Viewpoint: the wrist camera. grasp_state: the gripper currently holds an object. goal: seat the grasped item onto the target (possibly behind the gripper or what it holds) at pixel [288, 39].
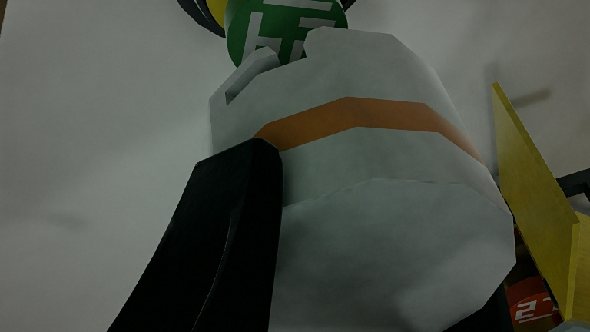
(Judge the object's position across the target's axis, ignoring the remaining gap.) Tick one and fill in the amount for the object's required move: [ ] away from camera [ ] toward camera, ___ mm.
Toward camera, 15 mm

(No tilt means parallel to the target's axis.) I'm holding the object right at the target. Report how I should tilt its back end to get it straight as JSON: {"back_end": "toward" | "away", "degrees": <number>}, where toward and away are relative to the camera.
{"back_end": "away", "degrees": 3}

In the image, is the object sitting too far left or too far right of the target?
Right
